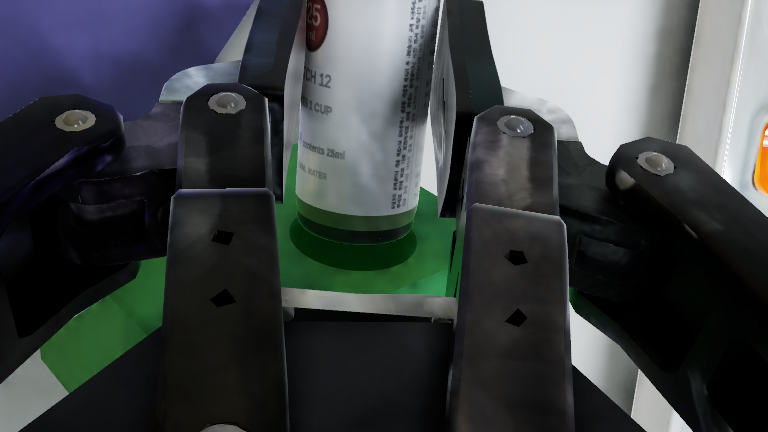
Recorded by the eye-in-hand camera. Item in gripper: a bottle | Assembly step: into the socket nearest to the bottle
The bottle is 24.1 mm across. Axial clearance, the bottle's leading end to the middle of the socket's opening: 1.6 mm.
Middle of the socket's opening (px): [353, 235]
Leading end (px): [354, 227]
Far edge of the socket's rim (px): [357, 204]
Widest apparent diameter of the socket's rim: 128 px
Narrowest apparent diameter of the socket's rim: 65 px
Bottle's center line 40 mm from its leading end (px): [371, 23]
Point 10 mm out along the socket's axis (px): [358, 191]
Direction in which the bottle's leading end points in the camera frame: [-0.09, 0.93, 0.35]
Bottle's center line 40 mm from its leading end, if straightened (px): [377, 32]
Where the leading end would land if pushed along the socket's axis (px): [353, 233]

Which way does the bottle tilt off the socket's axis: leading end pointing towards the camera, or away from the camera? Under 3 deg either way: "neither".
Towards

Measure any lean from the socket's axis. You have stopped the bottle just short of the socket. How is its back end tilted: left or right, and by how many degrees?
Left, 2°

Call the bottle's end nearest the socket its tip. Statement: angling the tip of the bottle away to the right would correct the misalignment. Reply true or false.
false

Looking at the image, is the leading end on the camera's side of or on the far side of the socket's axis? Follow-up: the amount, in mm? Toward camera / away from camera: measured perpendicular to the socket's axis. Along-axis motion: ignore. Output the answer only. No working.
Far side, 0.6 mm
